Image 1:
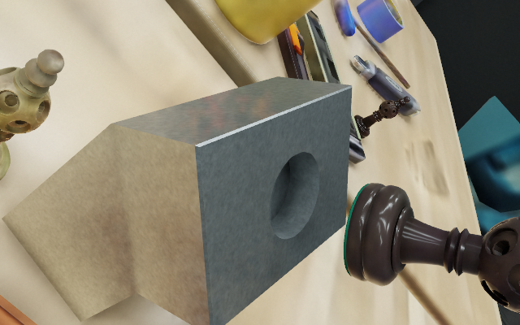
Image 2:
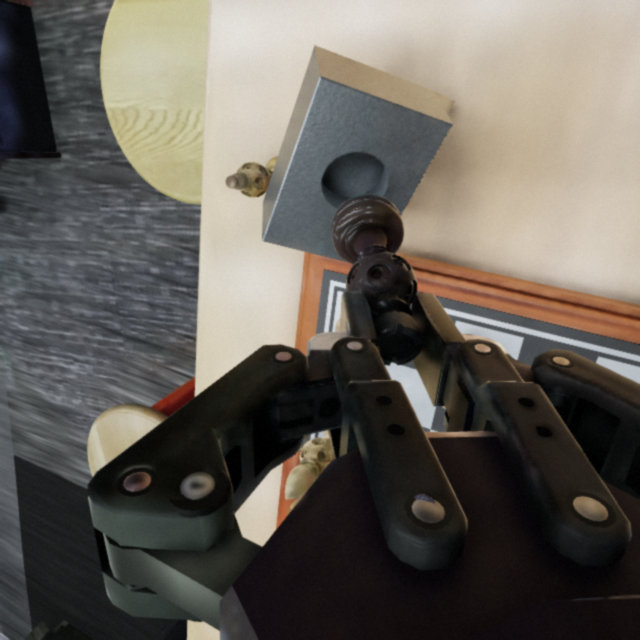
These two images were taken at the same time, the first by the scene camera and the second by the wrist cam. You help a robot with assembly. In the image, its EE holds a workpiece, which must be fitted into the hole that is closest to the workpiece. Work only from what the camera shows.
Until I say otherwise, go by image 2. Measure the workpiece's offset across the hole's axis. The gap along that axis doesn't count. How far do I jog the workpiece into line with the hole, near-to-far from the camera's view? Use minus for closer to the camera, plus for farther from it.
-4.4 mm

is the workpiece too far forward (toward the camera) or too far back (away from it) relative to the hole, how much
too far back, 4.4 mm

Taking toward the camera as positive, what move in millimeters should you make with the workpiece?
4.4 mm

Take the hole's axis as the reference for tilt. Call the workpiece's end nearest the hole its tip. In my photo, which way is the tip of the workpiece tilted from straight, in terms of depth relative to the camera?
Away from the camera
